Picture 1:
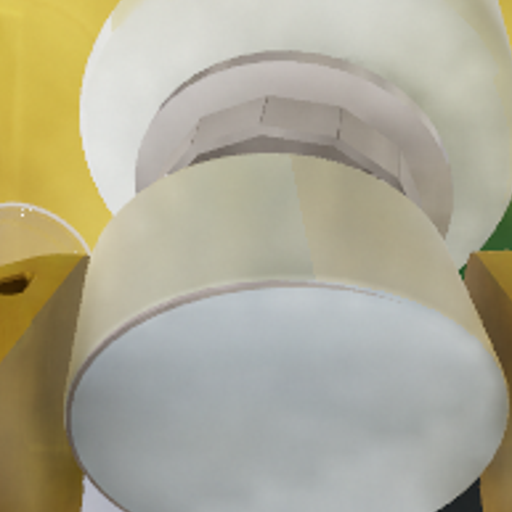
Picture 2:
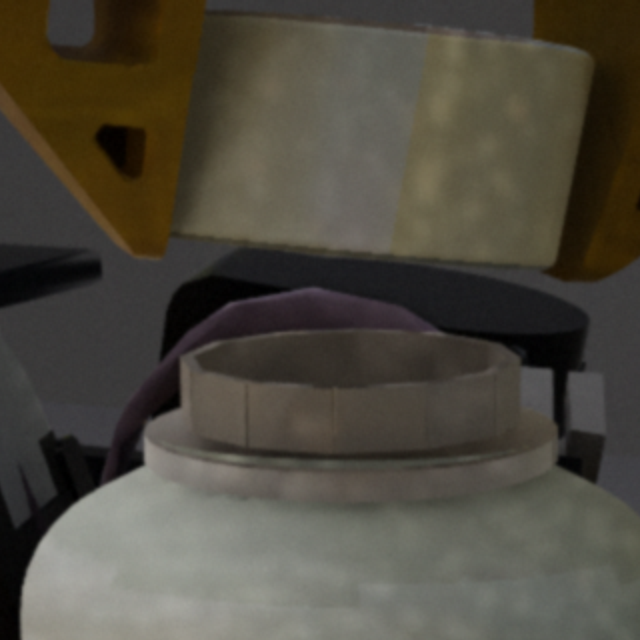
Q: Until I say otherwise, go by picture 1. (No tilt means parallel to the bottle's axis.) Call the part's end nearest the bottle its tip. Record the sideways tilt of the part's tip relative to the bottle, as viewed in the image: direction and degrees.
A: Left, 8°
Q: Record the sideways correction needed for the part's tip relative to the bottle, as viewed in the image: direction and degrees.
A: Right, 8°
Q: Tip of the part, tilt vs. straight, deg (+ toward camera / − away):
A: -6°
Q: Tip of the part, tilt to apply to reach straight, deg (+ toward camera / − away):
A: 6°
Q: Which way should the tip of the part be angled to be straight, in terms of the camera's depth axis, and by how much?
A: Toward the camera, 6°
